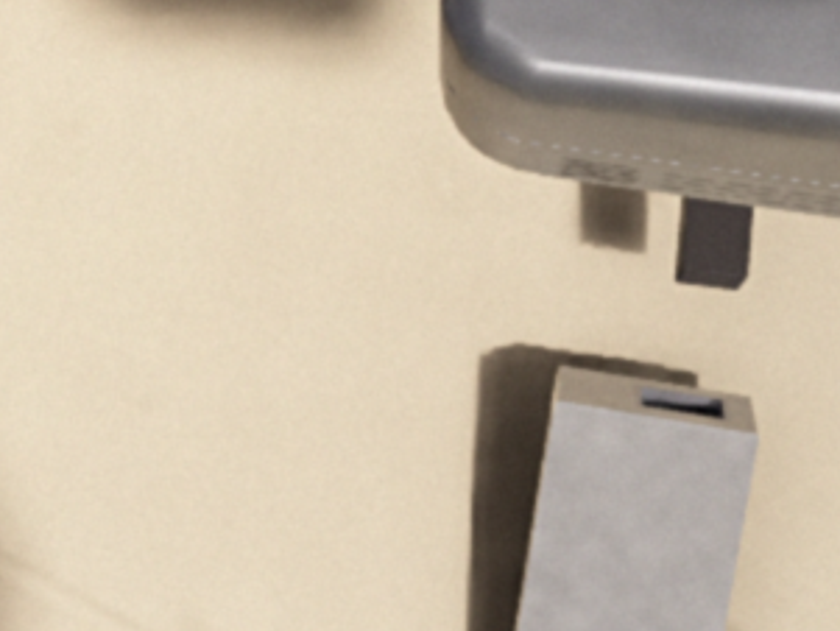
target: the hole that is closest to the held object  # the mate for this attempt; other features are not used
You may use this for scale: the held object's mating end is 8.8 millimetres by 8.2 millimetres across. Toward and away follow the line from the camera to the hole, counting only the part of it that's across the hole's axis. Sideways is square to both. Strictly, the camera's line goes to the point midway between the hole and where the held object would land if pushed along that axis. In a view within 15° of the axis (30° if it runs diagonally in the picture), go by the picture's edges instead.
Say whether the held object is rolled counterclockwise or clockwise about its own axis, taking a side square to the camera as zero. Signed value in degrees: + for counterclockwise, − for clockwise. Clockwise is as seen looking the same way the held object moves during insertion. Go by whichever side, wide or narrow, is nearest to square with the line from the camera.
5.3
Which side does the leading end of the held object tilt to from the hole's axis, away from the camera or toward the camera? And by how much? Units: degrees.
toward, 22.5°
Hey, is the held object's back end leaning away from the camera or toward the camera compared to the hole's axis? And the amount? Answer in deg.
away, 22.5°
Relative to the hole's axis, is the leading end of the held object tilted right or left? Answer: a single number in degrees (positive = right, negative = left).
3.7
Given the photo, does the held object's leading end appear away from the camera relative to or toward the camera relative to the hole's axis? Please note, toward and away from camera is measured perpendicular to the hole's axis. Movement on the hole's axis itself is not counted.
toward
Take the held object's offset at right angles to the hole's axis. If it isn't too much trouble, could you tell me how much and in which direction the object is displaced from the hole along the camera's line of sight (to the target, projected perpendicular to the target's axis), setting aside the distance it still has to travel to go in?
5.7 mm toward the camera
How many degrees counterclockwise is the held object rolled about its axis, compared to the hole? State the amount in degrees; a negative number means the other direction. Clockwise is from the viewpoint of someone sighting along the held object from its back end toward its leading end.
1.8
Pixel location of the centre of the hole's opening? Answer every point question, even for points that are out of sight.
x=681, y=402
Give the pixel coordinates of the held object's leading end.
x=710, y=281
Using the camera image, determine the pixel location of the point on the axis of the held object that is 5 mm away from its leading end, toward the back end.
x=714, y=243
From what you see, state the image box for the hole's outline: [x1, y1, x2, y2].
[640, 386, 724, 419]
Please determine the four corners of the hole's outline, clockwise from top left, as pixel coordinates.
x=640, y=386, x=721, y=399, x=724, y=419, x=641, y=405
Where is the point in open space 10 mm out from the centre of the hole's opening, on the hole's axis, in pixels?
x=694, y=329
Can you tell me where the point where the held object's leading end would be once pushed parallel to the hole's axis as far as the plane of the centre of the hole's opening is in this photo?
x=687, y=414
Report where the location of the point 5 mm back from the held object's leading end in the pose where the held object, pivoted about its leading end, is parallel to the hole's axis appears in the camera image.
x=717, y=243
